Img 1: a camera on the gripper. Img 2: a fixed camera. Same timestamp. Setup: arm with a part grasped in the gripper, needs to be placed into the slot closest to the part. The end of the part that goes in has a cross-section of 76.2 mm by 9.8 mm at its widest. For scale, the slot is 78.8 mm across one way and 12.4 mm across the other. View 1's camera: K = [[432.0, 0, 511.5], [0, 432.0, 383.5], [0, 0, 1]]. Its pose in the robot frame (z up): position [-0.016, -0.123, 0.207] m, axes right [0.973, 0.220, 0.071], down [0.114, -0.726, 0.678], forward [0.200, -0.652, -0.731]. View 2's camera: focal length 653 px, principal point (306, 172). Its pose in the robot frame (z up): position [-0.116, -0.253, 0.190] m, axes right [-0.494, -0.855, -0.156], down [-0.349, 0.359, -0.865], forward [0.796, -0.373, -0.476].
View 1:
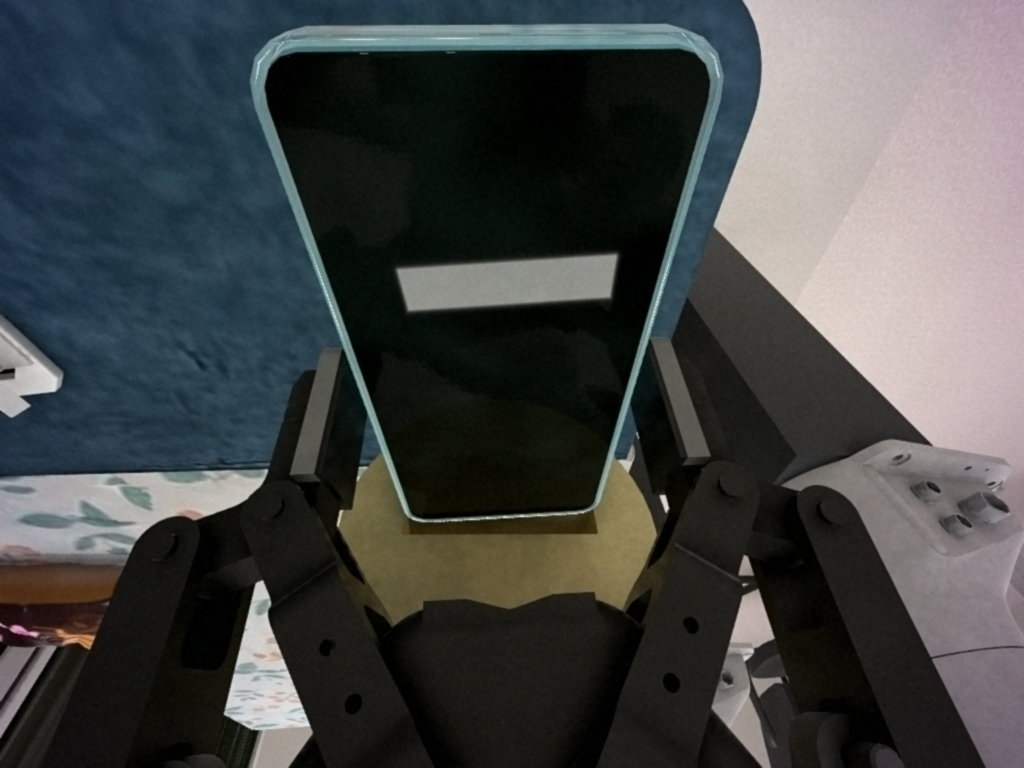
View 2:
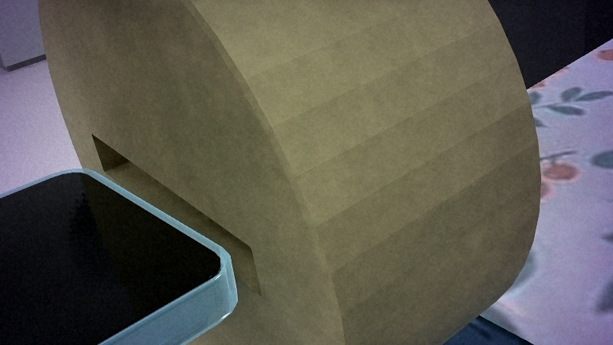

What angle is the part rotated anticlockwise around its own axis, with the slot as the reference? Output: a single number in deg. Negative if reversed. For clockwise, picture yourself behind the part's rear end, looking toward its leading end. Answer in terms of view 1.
+1.4
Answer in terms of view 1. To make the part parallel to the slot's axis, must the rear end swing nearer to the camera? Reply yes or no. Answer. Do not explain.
No
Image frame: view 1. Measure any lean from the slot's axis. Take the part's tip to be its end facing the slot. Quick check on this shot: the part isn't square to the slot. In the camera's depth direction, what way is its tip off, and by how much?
Away from the camera, 3.9°
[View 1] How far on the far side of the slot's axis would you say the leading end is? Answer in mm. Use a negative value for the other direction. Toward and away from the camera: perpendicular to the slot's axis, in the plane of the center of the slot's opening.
+4.2
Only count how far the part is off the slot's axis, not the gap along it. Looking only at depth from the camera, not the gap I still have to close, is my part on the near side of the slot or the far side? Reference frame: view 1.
It's on the far side.
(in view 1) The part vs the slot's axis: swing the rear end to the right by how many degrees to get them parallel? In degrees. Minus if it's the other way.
+3.6
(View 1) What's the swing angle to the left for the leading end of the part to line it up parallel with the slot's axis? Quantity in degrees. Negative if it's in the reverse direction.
+3.6
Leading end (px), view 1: (502, 507)
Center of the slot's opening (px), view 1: (501, 520)
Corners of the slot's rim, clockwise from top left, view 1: (405, 506), (592, 507), (598, 534), (400, 534)
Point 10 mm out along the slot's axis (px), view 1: (502, 507)
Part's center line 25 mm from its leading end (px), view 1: (502, 474)
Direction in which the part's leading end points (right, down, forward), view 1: [0.00, 0.69, 0.72]
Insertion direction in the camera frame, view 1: [-0.07, 0.73, 0.67]
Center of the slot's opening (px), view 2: (162, 202)
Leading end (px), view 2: (154, 220)
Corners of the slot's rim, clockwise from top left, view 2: (91, 133), (251, 247), (262, 297), (104, 171)
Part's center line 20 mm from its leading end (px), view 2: (76, 258)
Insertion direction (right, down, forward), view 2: [0.77, -0.41, 0.49]
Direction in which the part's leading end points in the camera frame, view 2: [0.73, -0.38, 0.57]
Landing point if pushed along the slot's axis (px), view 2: (165, 215)
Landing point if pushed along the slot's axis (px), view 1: (502, 511)
